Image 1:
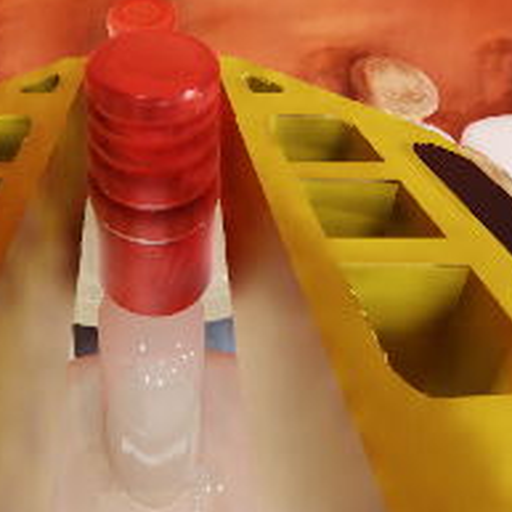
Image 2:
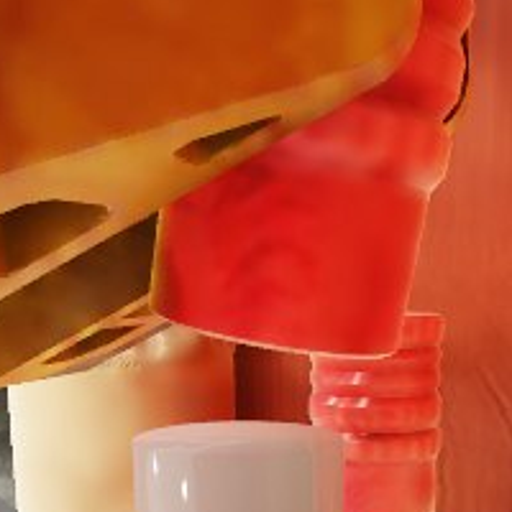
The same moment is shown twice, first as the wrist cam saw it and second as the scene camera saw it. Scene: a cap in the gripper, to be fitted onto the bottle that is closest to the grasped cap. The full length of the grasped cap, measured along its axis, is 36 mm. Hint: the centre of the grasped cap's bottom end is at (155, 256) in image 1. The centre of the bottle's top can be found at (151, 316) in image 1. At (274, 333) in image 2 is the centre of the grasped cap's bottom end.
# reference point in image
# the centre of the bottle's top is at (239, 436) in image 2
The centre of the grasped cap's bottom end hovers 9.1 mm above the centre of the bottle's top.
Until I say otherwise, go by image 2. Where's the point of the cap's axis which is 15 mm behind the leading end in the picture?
(304, 142)
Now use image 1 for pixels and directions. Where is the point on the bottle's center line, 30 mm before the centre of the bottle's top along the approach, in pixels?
(147, 187)
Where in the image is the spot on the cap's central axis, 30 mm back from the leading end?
(152, 94)
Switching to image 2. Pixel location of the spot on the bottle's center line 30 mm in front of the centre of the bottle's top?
(228, 64)
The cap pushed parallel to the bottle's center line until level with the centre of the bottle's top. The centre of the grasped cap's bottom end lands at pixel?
(276, 440)
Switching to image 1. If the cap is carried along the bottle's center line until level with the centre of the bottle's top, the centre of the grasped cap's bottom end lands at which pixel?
(155, 291)
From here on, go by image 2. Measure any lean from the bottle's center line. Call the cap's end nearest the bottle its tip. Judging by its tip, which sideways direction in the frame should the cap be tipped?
Right
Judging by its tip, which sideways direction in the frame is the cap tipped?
Left
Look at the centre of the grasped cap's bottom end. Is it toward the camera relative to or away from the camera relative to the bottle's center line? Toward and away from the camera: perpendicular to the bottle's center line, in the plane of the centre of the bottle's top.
Toward
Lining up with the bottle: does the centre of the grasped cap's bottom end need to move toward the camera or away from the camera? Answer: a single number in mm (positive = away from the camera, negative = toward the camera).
2.1
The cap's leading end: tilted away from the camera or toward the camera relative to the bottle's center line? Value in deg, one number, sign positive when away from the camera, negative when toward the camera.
4
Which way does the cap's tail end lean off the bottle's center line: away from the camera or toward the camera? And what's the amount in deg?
Toward, 4 degrees
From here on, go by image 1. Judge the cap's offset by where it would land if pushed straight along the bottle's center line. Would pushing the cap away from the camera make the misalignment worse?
Yes
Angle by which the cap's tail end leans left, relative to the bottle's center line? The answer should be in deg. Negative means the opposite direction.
-1
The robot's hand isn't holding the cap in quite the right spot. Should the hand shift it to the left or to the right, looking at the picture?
It should shift it to the left.
